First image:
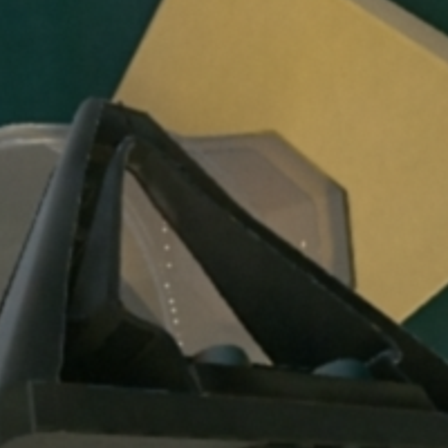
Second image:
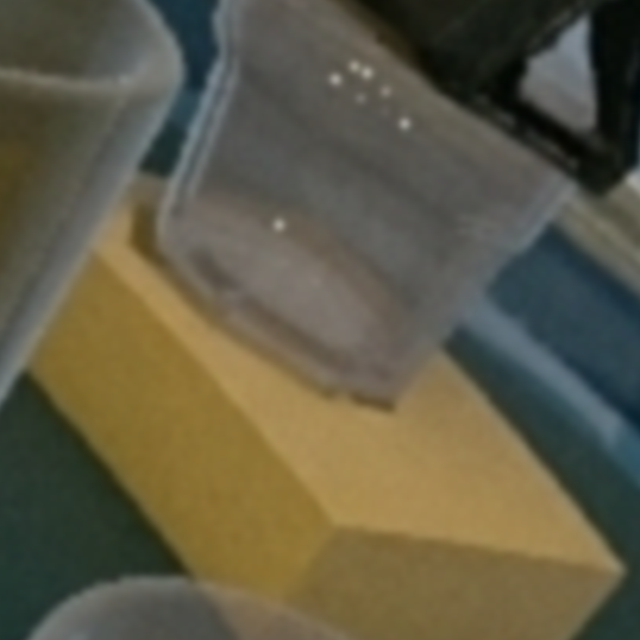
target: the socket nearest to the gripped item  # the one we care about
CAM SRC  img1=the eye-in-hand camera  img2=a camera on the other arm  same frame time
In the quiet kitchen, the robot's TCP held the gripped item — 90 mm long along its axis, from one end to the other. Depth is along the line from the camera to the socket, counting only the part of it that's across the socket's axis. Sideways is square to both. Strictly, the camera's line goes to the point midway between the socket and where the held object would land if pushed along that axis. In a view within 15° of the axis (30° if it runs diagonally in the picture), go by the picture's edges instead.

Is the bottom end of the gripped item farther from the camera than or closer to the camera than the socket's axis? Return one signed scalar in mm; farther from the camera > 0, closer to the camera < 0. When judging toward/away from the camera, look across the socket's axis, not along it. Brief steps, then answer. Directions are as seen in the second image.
The second image: leading end at [277, 304], socket at [265, 303]
The first image: leading end at [248, 234], socket at [244, 238]
Let g be the gap along the axis, d the offset away from the second image's camera, and s the offset to the right in the second image
s ≈ 2.5 mm
In the second image it looks 1.5 mm out along the axis: 0.94 g + 0.33 d = 1.5
In the first image it looks -1.7 mm out along the axis: 0.55 g + 0.73 d - 0.4 s = -1.7
Solving: g = 2.6 mm, d = -2.9 mm
So: -2.9
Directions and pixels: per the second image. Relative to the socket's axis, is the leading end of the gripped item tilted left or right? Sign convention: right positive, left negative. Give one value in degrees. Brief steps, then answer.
Leading end at [277, 304]
50 mm back along its center line: [372, 132]
If it were straight, that would be at [371, 132]
The difference has a component of 0.6 px right
At about 4.97 px/mm, that's 0.6 / 4.97 = 0.1 mm
Its rear end leans asin(0.1 / 50) = 0° that way
So: 0
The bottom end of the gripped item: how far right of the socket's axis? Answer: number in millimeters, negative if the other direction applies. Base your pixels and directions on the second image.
+2.5
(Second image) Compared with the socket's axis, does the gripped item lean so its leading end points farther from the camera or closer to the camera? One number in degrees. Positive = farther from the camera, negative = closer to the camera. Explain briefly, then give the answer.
If it were straight, the gripped item would be seen about 71° from end-on
It's seen about 71° from end-on
Its rear end leans 71 - 71 = 0°
So: 0
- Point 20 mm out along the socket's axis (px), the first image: [209, 251]
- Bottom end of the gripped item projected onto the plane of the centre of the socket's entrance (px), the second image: [272, 313]
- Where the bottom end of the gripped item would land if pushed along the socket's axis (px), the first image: [252, 232]
